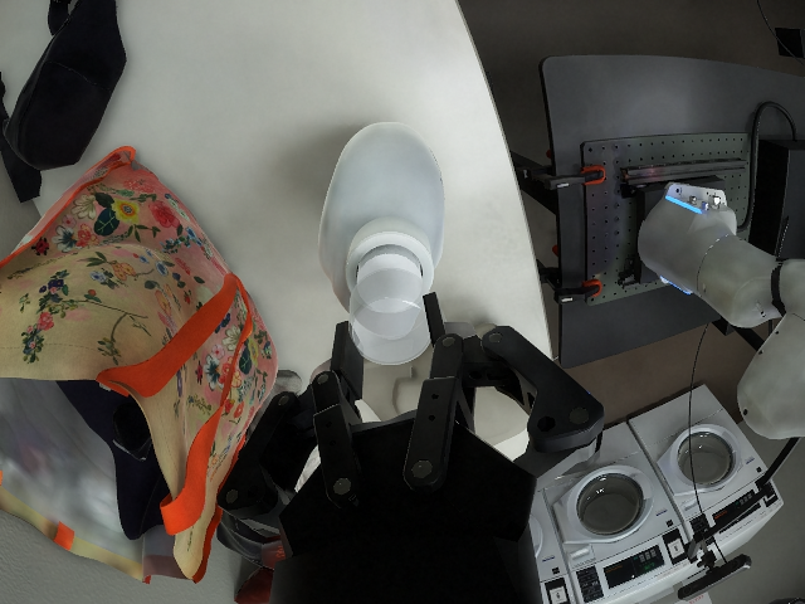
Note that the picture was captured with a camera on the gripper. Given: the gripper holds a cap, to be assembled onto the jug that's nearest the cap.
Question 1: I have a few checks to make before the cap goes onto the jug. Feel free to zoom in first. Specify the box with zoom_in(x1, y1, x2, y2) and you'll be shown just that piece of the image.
zoom_in(310, 230, 450, 370)
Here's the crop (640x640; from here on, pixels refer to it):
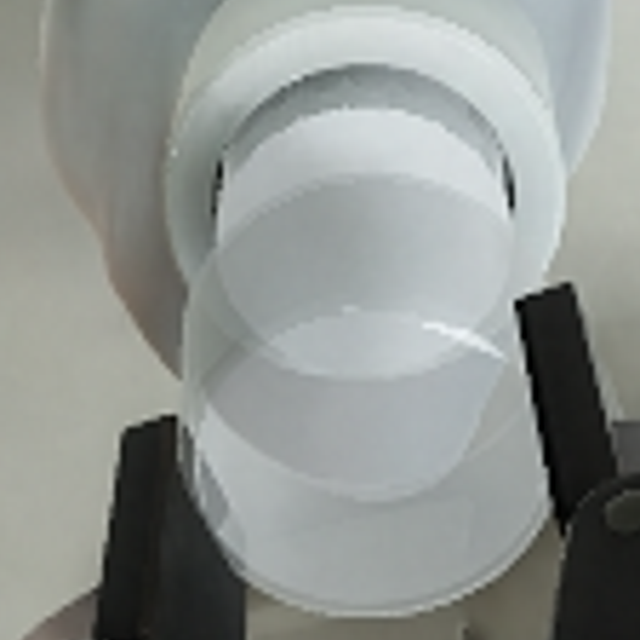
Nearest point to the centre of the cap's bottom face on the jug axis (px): [367, 339]
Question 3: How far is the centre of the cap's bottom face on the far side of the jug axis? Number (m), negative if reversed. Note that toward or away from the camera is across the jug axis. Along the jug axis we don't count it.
-0.0001
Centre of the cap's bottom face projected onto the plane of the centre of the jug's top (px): [364, 246]
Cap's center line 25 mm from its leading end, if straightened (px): [373, 458]
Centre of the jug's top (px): [363, 247]
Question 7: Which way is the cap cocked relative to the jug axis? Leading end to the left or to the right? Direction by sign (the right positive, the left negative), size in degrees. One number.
0
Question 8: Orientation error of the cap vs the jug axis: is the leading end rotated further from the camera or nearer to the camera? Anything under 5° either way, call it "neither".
neither
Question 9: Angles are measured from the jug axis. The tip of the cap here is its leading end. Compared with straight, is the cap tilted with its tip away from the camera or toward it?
It's tilted with its tip toward the camera.
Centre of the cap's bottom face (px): [368, 338]
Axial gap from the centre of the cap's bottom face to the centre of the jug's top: 0.0237 m
